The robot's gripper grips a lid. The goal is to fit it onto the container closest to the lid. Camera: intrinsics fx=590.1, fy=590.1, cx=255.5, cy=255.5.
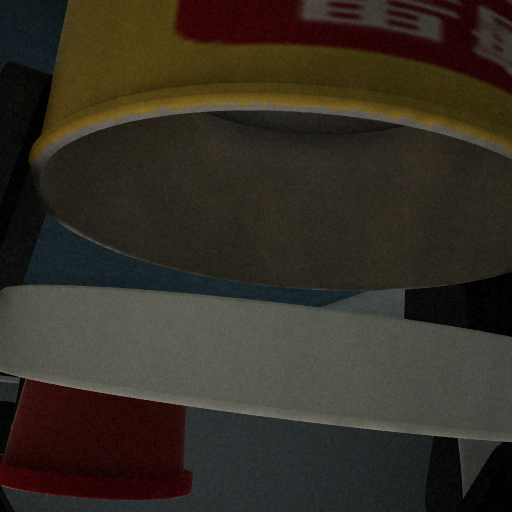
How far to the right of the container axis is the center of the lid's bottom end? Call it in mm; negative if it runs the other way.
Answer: -0.3
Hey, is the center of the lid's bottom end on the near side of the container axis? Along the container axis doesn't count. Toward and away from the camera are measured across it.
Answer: no
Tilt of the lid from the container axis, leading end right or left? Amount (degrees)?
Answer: 2° right
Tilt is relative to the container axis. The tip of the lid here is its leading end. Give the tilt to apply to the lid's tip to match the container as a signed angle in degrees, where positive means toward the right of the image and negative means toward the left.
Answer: -2°
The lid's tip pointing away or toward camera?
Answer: toward
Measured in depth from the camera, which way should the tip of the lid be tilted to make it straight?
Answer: Away from the camera
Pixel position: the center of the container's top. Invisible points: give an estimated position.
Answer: x=293, y=234
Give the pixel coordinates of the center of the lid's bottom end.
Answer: x=283, y=331
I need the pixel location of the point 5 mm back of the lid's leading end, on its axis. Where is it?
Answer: x=279, y=367
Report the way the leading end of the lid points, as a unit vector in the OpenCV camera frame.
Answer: [0.12, -0.98, 0.18]
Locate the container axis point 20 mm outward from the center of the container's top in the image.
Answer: x=281, y=379
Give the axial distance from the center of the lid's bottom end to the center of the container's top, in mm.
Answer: 13.1
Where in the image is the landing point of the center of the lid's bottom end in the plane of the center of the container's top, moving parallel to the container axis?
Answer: x=290, y=244
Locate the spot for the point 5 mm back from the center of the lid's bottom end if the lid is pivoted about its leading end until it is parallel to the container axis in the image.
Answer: x=280, y=367
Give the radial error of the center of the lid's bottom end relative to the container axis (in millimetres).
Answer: 4.8
